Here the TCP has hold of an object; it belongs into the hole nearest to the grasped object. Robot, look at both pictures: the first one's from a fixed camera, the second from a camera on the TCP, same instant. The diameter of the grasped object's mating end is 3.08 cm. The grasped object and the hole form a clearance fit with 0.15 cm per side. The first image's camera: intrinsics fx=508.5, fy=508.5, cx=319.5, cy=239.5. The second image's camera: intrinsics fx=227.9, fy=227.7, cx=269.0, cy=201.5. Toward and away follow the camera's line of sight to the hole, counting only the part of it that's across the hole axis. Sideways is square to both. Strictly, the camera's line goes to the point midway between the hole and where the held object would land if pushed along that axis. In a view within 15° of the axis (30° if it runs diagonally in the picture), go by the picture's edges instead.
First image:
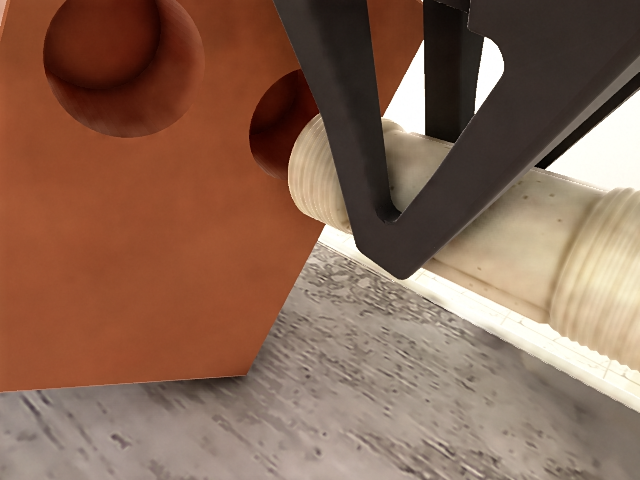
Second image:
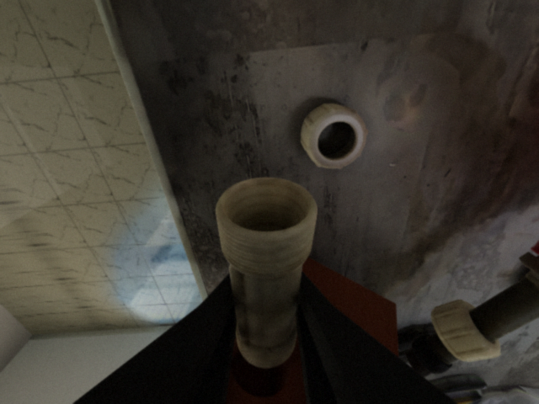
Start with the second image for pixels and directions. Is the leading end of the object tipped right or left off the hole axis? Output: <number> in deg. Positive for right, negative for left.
+10
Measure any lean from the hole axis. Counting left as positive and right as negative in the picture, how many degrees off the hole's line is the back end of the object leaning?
10°
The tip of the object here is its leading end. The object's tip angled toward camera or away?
away
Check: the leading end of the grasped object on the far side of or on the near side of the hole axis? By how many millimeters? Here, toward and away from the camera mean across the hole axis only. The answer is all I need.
far side, 4 mm
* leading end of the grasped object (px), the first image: (326, 161)
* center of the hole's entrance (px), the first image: (303, 127)
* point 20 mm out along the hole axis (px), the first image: (342, 157)
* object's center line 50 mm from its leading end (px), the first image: (495, 225)
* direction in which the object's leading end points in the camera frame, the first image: [-0.72, -0.36, 0.60]
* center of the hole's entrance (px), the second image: (261, 357)
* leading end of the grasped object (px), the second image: (266, 335)
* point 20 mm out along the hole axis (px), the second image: (270, 336)
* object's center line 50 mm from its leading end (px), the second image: (266, 276)
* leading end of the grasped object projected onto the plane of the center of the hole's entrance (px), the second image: (260, 348)
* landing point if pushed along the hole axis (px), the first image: (303, 142)
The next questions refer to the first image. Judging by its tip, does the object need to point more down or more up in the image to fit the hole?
up
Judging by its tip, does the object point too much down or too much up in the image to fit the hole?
down
